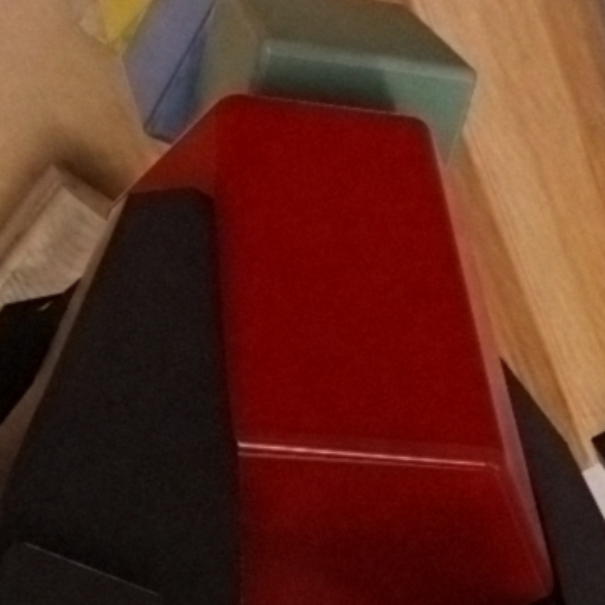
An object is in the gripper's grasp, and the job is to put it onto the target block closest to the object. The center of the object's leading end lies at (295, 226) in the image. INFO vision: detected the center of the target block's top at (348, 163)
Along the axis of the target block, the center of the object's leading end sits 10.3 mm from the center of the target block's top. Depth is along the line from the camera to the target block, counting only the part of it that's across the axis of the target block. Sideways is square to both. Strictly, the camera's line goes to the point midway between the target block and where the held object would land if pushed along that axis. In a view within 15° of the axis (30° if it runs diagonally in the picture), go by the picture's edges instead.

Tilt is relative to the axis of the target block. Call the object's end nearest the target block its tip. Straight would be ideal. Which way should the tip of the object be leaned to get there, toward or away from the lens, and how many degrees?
Away from the lens, 10°
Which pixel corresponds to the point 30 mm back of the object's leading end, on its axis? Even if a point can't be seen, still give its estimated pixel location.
(303, 474)
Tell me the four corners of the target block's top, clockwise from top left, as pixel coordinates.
(261, 40), (484, 73), (425, 272), (208, 255)
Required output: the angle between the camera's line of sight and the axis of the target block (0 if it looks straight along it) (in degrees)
32°
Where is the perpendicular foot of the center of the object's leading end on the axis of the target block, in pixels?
(371, 204)
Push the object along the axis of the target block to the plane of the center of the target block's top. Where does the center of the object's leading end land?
(278, 183)
